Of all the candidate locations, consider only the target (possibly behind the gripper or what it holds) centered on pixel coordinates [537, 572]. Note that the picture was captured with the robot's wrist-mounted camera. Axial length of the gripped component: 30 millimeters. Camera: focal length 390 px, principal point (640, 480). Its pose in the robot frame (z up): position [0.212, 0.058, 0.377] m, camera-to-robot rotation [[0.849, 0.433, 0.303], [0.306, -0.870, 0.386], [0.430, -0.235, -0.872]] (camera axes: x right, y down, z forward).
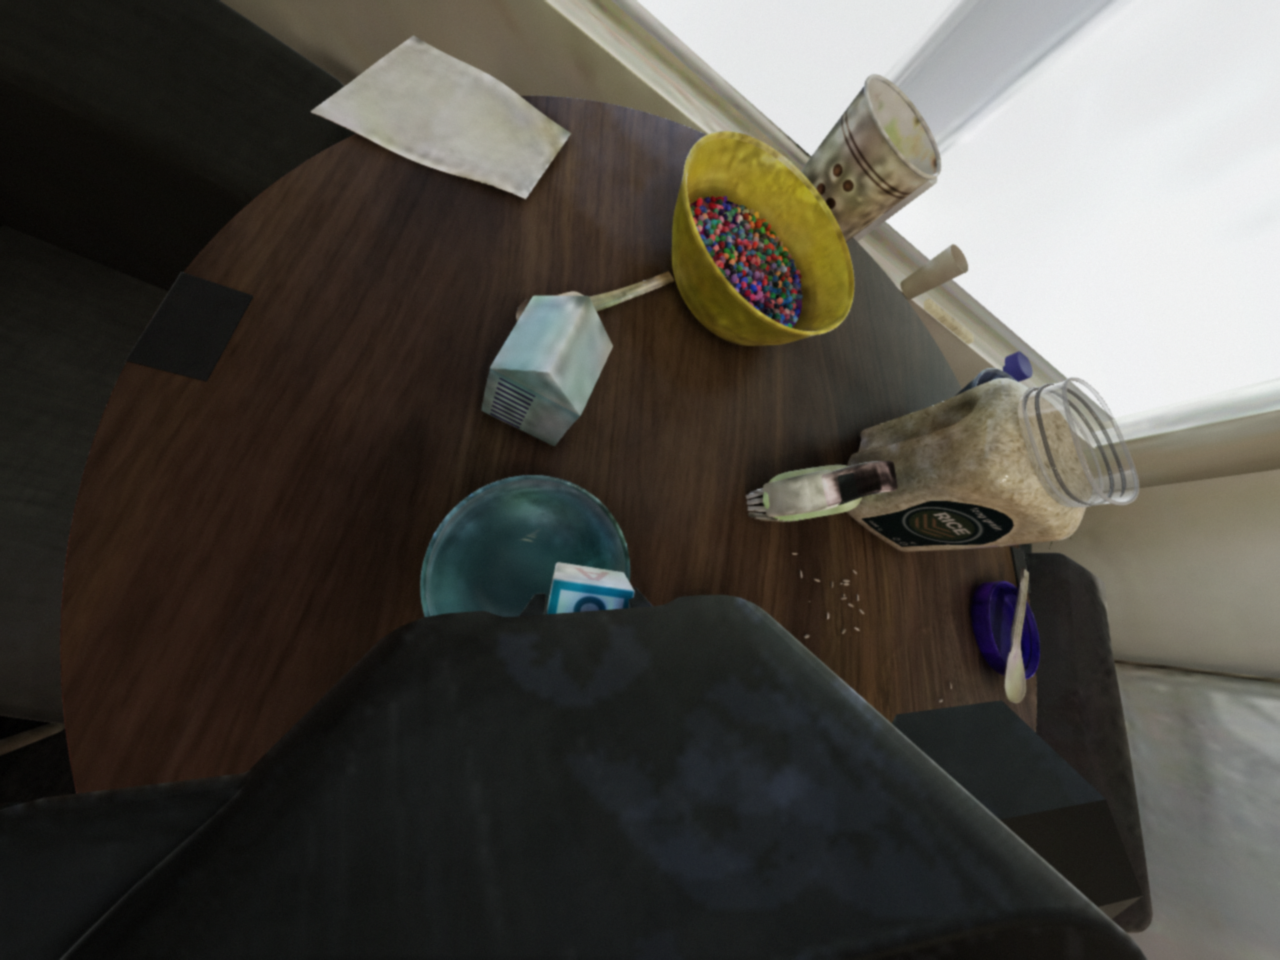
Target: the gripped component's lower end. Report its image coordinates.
(584, 601)
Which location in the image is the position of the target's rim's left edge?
(426, 571)
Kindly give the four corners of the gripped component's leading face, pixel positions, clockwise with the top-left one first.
(556, 561), (624, 571), (612, 640), (542, 632)
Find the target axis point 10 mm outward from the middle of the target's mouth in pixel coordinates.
(542, 571)
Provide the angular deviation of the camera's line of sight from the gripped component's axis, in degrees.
16
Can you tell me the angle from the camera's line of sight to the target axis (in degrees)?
11
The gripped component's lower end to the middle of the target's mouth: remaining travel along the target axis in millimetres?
Hard to tell when looking along the axis: roughly 3 to 22 mm. A look from the side would settle it.
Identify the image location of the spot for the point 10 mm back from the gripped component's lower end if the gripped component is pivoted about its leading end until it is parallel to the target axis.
(592, 602)
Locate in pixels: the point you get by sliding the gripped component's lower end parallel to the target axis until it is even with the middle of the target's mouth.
(576, 600)
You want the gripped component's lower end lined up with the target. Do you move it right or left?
left
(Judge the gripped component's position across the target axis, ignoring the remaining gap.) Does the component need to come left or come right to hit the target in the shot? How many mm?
Left, 18 mm
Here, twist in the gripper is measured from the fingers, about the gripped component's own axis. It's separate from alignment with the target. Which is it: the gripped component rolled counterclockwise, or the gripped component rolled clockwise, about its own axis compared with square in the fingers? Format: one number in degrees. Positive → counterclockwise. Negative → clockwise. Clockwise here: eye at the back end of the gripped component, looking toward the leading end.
-12
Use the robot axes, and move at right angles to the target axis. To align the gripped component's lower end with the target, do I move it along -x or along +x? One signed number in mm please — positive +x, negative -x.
-21
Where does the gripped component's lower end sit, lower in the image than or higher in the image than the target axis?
lower
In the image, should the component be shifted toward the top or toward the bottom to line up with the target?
Toward the top
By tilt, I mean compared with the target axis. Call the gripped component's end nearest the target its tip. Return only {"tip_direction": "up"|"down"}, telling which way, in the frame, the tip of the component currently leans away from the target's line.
{"tip_direction": "up"}
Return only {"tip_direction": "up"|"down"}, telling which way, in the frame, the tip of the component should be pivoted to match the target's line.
{"tip_direction": "down"}
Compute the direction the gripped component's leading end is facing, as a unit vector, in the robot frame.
[0.16, 0.32, -0.94]
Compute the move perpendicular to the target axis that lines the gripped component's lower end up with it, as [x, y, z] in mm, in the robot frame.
[-21.3, 5.2, 0.0]
